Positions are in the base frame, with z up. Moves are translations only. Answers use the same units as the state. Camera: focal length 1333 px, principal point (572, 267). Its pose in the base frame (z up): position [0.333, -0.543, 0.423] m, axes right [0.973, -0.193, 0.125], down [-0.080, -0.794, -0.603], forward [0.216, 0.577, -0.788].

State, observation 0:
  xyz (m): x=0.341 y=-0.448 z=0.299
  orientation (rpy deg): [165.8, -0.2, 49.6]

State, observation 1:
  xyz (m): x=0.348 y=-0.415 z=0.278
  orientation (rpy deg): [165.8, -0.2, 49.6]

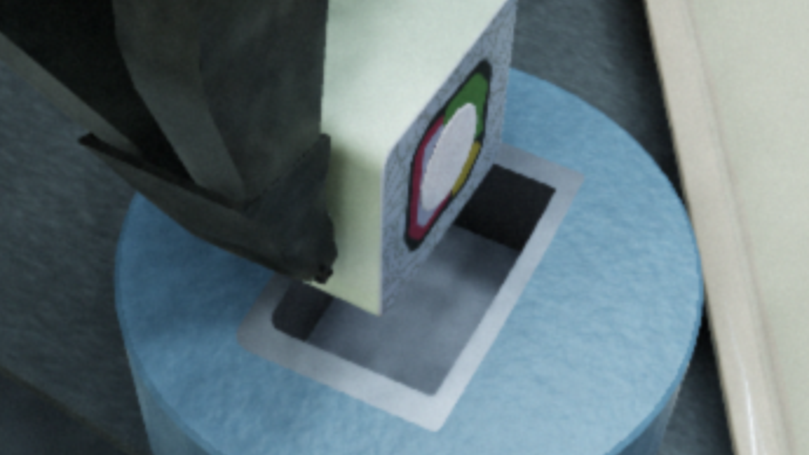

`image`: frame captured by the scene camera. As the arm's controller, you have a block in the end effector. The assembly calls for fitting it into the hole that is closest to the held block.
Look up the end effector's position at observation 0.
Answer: x=0.341 y=-0.448 z=0.299
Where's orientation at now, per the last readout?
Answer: [165.8, -0.2, 49.6]
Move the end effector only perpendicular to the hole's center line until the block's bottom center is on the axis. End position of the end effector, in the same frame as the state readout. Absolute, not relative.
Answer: x=0.353 y=-0.422 z=0.278
